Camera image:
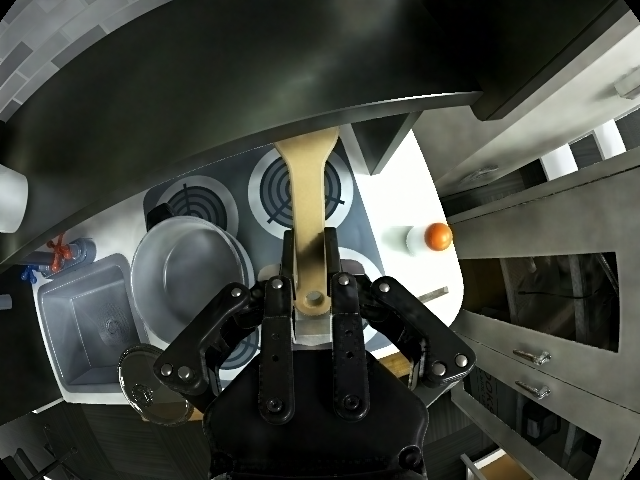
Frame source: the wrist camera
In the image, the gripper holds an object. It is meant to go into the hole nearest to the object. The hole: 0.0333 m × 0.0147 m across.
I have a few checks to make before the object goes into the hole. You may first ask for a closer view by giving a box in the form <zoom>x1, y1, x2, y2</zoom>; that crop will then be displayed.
<zoom>220, 120, 440, 340</zoom>
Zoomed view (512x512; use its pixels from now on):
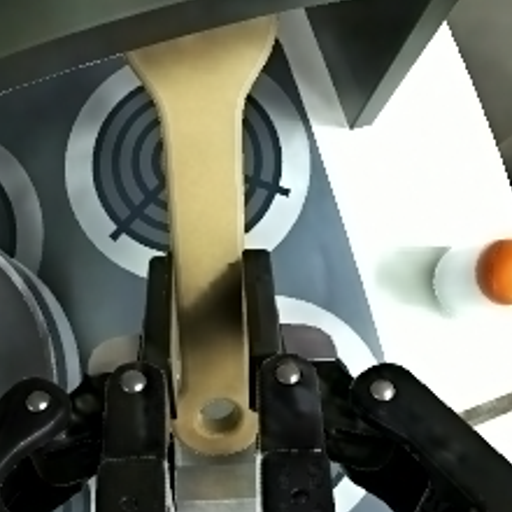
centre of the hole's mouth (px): (225, 449)
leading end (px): (219, 448)
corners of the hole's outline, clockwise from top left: (172, 436), (277, 432), (281, 461), (170, 466)
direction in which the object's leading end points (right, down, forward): [0.04, 0.92, 0.38]
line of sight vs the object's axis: 52°
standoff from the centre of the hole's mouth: 2.7 mm
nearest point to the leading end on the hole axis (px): (225, 442)
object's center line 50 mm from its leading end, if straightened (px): (211, 298)
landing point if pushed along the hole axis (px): (220, 454)
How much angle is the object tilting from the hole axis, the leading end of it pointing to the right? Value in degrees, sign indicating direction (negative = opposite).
1
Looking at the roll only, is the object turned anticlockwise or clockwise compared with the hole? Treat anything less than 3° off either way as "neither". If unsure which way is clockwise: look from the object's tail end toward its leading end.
anticlockwise
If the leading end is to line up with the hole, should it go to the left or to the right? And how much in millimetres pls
right, 1.7 mm
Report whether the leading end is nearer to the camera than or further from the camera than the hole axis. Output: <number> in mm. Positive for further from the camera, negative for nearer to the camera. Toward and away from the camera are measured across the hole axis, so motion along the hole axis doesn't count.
-2.6
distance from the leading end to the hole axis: 3.1 mm
